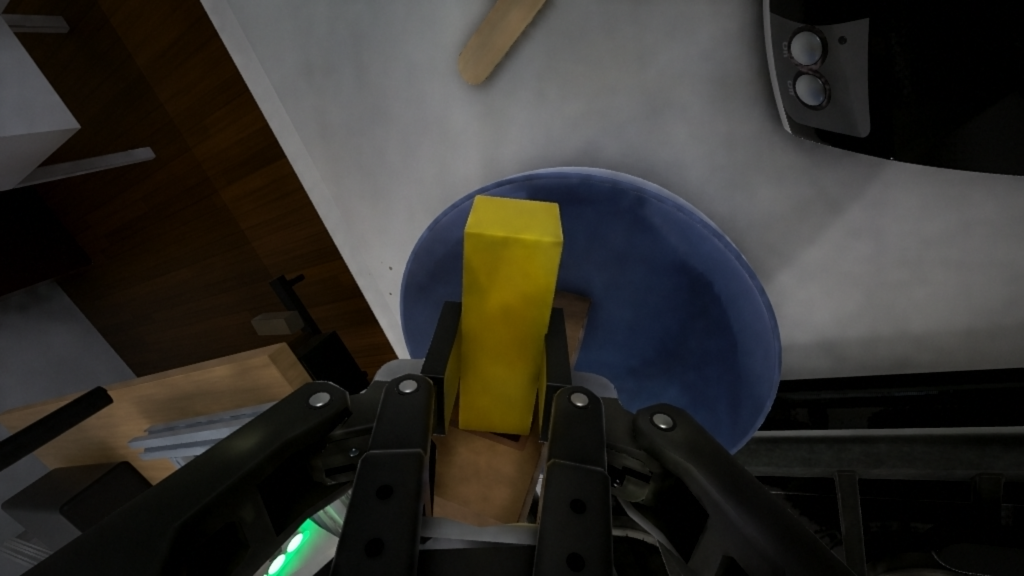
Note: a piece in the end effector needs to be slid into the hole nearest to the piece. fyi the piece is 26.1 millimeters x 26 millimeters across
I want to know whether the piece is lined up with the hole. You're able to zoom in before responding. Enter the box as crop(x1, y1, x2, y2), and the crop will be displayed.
crop(360, 50, 770, 460)
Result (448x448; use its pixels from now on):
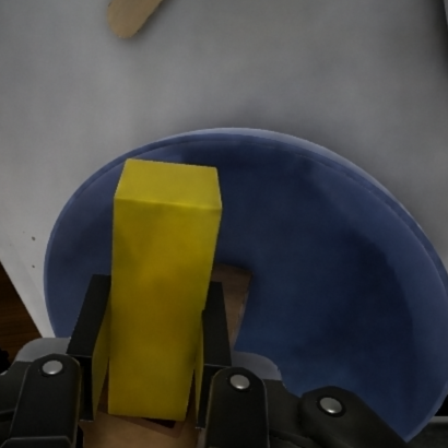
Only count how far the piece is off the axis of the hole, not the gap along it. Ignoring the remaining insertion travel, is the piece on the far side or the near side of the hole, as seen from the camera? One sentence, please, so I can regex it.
It is on the near side.
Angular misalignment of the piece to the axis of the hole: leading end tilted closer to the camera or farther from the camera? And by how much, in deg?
2° farther
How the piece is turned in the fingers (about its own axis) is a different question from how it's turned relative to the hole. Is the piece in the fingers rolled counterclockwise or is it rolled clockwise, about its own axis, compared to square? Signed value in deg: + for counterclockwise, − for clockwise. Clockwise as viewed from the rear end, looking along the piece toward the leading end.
0
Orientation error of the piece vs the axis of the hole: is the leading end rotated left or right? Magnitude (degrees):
0°
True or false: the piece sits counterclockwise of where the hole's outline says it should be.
True.
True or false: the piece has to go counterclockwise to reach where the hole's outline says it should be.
False.
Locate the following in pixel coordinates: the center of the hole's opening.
(148, 386)
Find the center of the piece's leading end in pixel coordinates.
(149, 388)
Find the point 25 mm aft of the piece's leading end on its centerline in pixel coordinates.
(154, 336)
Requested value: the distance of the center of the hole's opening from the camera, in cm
16.9 cm
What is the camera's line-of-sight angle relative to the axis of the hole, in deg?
42
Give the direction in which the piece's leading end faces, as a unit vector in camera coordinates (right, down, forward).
[-0.09, 0.83, 0.55]
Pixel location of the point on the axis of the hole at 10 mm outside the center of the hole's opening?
(150, 367)
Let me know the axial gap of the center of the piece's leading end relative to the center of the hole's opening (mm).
1.5
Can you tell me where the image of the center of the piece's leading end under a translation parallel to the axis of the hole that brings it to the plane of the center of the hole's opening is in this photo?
(148, 390)
